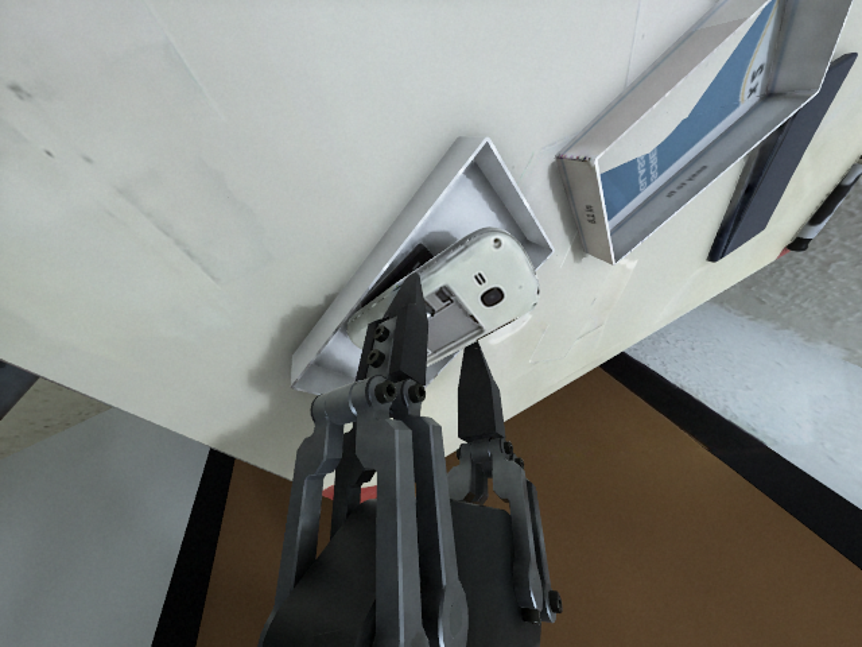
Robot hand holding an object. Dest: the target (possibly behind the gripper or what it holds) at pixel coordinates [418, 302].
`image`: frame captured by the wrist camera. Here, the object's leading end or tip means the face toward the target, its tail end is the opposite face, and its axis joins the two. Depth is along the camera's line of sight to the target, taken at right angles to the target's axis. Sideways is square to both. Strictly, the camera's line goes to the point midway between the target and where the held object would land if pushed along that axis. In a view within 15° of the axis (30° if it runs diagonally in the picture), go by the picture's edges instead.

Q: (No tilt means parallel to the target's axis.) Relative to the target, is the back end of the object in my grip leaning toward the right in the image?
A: No
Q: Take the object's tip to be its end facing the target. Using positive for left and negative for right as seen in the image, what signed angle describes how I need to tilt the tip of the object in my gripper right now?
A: 16°
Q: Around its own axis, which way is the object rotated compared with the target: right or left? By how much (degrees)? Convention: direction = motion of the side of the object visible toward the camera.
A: 0°
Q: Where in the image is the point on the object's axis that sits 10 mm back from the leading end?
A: [443, 316]
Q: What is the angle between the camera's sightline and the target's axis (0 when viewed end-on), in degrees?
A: 36°
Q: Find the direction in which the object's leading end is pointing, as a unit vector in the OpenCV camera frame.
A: [-0.14, -0.69, 0.71]
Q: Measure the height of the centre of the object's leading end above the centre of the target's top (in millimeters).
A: 18.1 mm
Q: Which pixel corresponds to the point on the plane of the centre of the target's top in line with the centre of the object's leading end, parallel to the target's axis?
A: [429, 290]
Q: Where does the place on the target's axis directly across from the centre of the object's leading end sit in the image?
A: [429, 317]
